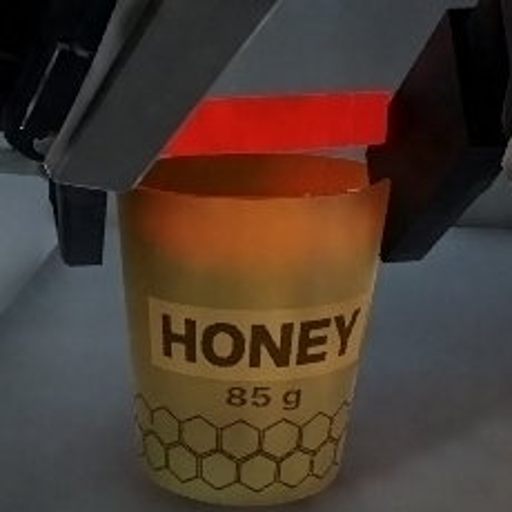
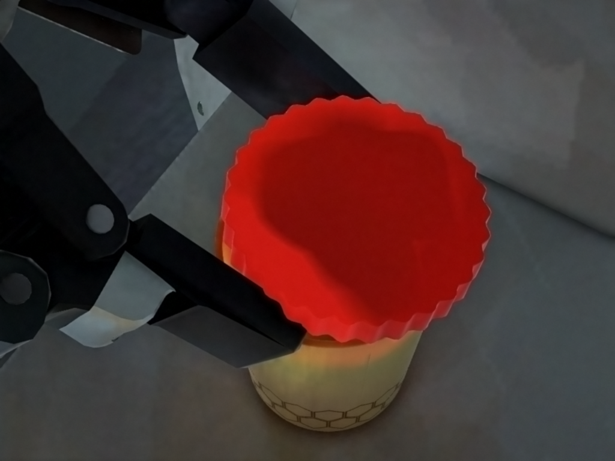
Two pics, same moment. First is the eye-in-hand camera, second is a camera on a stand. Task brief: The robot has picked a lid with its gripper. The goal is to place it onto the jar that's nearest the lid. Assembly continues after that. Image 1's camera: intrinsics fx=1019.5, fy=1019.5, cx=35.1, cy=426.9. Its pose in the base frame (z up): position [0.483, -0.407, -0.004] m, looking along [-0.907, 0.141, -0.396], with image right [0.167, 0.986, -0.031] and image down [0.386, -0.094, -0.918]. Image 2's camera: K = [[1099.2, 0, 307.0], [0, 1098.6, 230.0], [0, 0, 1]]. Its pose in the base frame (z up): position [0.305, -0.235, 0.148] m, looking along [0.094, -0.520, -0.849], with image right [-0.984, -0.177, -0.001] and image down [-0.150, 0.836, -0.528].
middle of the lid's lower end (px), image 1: x=230, y=148
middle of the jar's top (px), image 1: x=251, y=172
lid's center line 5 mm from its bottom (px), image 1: x=230, y=116
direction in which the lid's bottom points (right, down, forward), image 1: [0.04, 0.96, 0.29]
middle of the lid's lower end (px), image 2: x=352, y=224
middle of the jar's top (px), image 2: x=331, y=241
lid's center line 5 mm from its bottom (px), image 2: x=356, y=210
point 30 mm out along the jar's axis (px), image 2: x=334, y=149
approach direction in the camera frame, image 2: [0.00, 0.53, 0.85]
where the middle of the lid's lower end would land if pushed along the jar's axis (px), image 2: x=352, y=233
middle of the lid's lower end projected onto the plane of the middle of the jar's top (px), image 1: x=229, y=169
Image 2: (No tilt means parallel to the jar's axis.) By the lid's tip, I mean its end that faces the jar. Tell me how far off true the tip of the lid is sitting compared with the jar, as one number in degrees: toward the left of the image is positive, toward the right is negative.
6°
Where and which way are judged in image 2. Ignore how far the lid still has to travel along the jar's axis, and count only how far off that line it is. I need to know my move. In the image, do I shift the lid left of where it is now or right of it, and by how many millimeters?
Left of it, 4 mm
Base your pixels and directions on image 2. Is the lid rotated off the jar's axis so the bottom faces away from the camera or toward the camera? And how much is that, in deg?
away, 1°
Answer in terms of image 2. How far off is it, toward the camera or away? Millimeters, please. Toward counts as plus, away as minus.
-2 mm
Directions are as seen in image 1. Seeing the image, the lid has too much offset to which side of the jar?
The left
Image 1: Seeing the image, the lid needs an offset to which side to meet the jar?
The right
